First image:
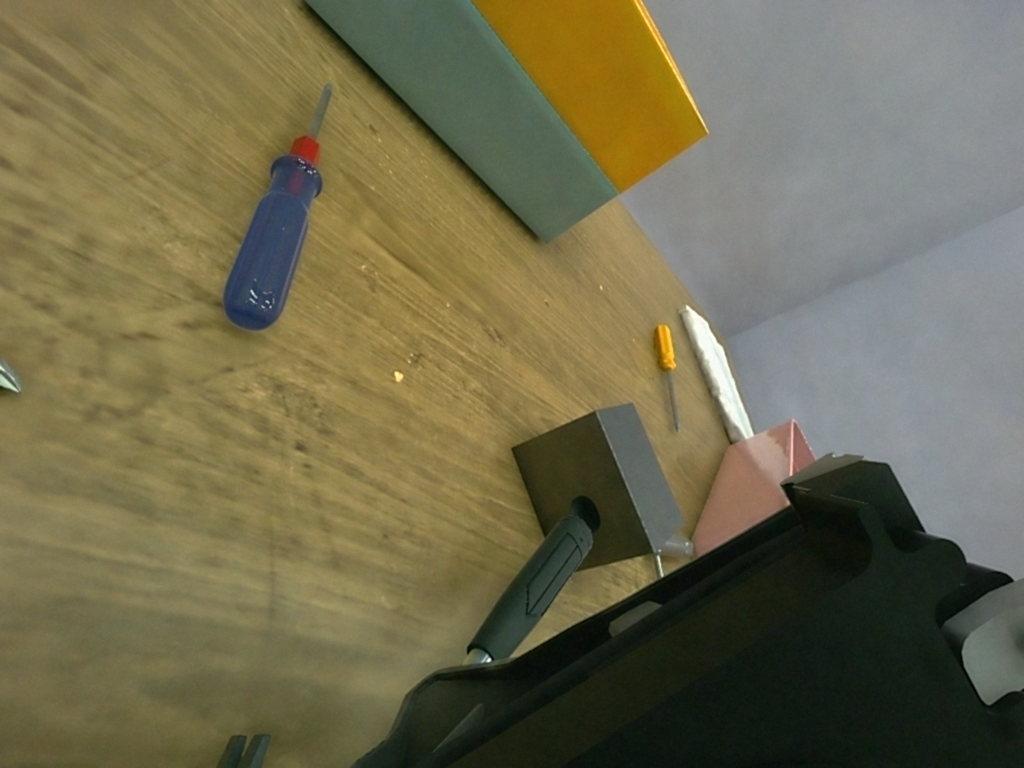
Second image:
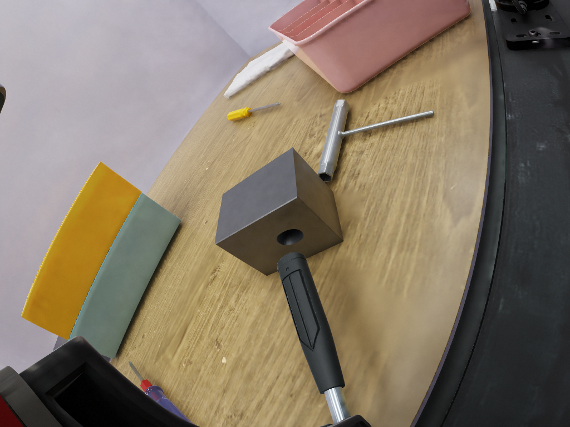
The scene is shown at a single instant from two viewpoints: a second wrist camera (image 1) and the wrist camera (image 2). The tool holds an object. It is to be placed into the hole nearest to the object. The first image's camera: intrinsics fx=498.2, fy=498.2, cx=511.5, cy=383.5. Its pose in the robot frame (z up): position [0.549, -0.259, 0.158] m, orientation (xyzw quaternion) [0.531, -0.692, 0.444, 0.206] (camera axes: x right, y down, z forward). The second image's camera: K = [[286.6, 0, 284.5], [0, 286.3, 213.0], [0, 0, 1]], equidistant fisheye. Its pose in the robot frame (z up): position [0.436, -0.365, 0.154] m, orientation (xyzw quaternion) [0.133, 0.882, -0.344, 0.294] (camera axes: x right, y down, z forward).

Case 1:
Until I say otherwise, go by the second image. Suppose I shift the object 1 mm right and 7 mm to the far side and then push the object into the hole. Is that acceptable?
Not yet. Swing the object's rear end 11 degrees left and 6 degrees to the far side, pivoting on its leading end. Then make that move, and slide it straight in.
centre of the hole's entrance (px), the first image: (585, 514)
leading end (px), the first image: (577, 531)
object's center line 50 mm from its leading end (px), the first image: (527, 597)
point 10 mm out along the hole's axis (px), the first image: (576, 519)
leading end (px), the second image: (290, 259)
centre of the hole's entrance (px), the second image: (290, 237)
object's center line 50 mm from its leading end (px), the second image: (313, 331)
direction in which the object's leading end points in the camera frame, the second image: [-0.22, -0.63, 0.74]
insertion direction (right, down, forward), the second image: [-0.03, -0.73, 0.68]
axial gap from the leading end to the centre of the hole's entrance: 23 mm
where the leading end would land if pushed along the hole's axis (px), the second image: (288, 231)
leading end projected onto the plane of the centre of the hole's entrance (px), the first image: (597, 518)
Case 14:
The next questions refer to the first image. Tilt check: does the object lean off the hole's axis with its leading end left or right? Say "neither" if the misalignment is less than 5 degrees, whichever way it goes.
neither
